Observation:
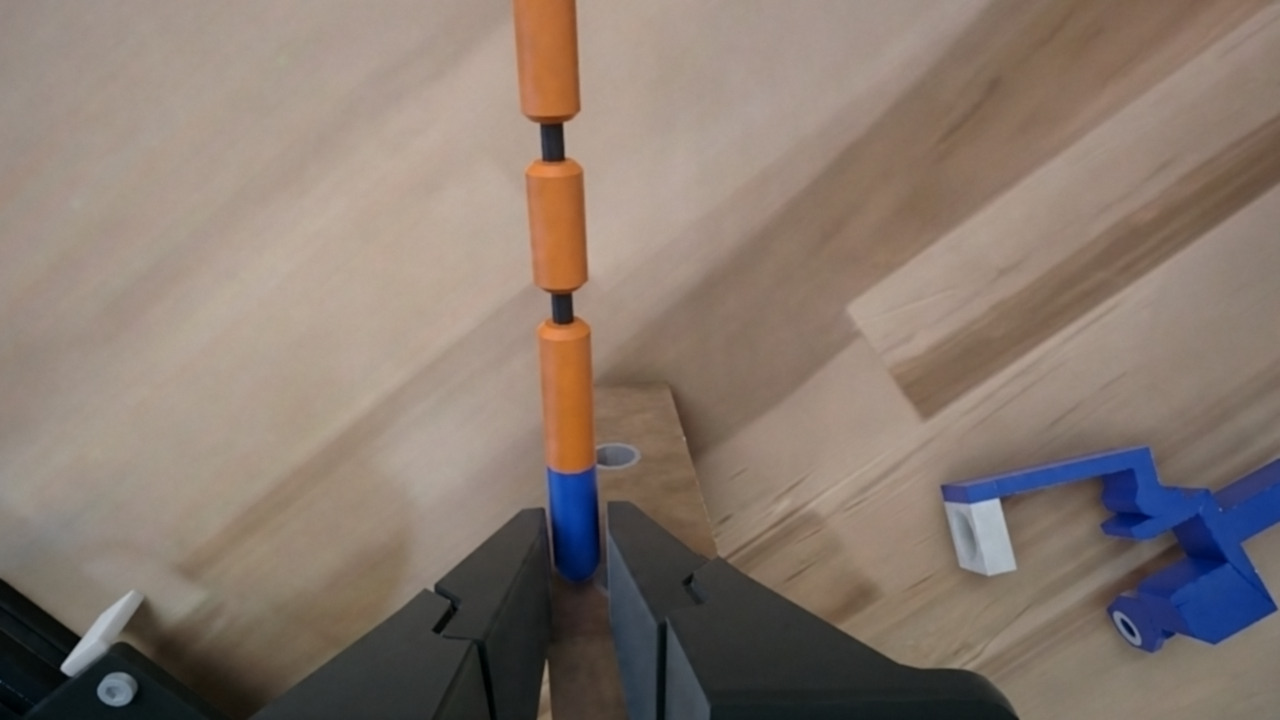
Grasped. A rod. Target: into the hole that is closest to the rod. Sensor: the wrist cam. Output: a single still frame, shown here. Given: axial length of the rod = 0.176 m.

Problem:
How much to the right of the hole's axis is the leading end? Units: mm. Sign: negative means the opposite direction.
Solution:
-8.6

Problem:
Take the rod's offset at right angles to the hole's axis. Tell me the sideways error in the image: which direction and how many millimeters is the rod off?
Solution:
Left, 8.6 mm

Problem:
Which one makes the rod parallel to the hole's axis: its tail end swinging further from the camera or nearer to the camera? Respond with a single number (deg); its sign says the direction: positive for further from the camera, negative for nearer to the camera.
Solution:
4

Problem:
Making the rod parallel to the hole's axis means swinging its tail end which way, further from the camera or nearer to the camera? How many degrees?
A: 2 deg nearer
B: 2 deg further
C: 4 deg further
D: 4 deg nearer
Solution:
C

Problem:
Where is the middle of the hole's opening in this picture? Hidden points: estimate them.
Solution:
(628, 578)

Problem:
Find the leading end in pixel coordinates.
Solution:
(578, 577)

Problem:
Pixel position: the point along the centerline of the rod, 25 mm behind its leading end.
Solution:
(571, 454)

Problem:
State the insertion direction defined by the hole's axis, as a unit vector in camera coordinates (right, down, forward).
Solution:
[0.02, 0.93, 0.37]

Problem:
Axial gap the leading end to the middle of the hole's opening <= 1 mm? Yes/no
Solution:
Yes

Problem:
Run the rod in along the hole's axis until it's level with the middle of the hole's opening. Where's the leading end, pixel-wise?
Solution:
(578, 581)
